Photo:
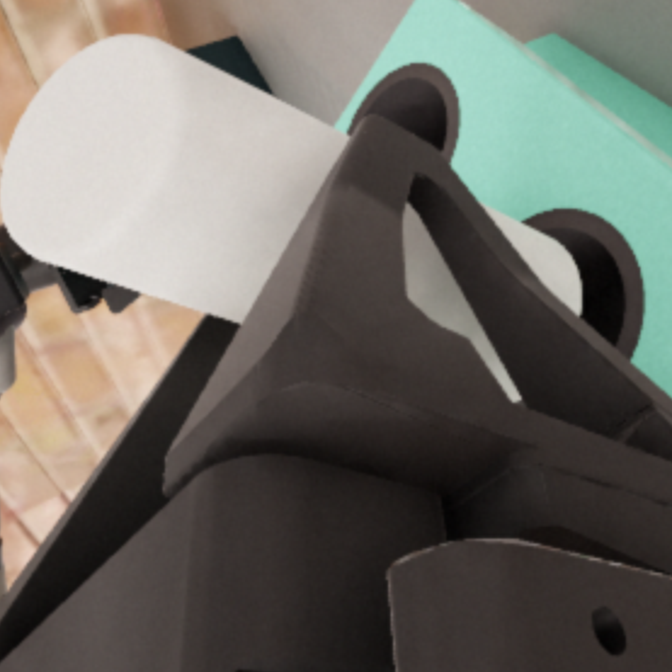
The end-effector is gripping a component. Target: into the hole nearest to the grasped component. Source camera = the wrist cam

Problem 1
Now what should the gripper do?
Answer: Swing the component's back end 5° down in the image and 11° toward the camera, pivoting on its leading end. Shift the component 3.4 mm up in the image. Then guide it straight in.
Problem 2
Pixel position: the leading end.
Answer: (518, 319)
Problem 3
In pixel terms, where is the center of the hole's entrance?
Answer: (548, 310)
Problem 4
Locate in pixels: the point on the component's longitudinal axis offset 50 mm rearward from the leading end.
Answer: (297, 228)
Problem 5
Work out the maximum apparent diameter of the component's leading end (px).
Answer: 175 px
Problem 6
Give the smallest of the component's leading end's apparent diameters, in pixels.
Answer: 114 px
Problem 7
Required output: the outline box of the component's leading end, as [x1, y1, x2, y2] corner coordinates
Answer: [461, 237, 585, 405]
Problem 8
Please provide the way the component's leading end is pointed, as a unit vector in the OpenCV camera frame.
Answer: [0.76, 0.33, 0.57]
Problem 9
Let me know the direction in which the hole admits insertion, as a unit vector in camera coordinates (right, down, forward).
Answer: [0.66, 0.22, 0.72]
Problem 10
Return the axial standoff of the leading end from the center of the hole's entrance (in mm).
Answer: 9.0 mm
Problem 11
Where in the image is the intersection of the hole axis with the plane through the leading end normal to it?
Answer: (522, 302)
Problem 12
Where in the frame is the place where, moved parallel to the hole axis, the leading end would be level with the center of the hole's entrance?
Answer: (544, 327)
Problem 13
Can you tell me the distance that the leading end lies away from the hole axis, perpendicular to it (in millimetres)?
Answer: 3.4 mm
